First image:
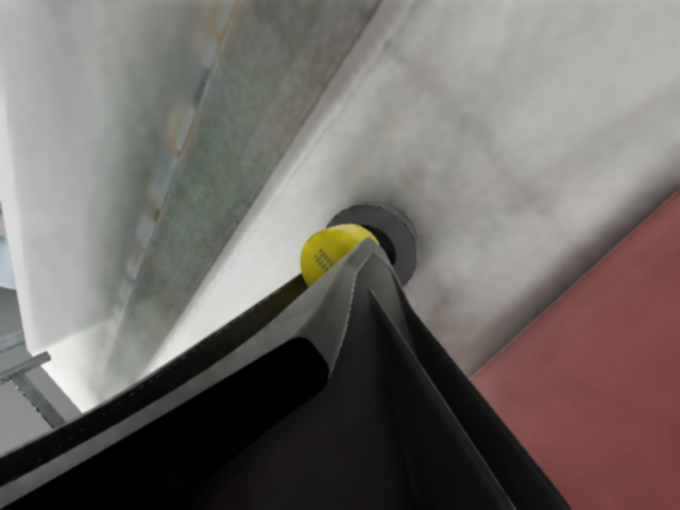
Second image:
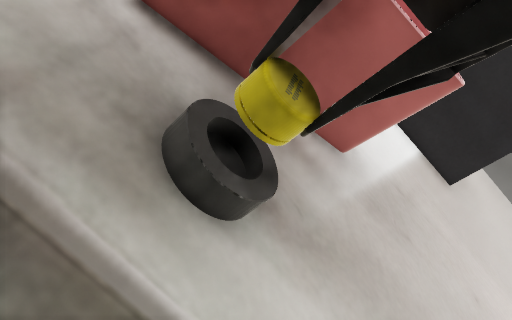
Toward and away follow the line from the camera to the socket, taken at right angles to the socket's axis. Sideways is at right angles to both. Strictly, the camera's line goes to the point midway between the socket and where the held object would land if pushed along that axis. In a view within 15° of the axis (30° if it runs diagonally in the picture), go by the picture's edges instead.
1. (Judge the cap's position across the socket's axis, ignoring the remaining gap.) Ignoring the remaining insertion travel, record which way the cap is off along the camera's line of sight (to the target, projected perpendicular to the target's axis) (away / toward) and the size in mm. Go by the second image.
Toward, 6.0 mm
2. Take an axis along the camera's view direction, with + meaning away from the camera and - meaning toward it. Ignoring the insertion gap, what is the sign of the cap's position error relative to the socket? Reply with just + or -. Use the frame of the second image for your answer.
-
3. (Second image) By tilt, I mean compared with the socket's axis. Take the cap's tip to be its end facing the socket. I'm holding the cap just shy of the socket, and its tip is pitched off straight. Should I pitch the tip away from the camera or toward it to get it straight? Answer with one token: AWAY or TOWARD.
TOWARD
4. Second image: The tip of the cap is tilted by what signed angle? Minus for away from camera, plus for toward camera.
-7°
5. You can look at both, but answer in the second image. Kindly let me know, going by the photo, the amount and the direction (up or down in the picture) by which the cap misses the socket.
Up, 3.7 mm
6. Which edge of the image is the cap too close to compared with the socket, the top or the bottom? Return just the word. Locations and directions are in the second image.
top
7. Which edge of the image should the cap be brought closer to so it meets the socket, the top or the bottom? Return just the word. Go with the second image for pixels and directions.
bottom
